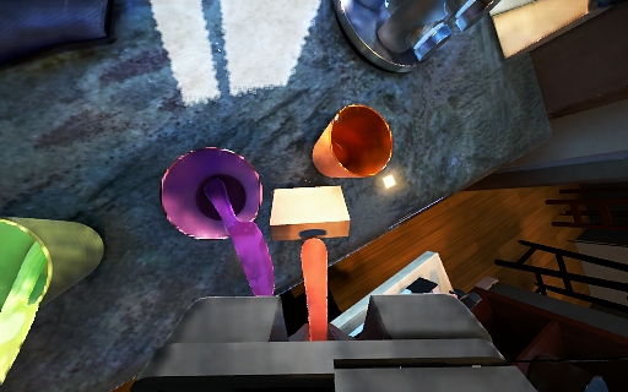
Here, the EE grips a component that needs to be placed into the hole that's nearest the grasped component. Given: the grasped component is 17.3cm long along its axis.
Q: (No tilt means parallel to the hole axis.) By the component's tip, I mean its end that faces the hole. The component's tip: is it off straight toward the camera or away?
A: Toward, by 8°.
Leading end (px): (313, 239)
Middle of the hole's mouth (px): (312, 232)
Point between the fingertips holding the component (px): (317, 329)
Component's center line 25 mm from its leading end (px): (315, 264)
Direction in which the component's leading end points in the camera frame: [-0.06, -0.69, 0.72]
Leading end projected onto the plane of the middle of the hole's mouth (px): (313, 232)
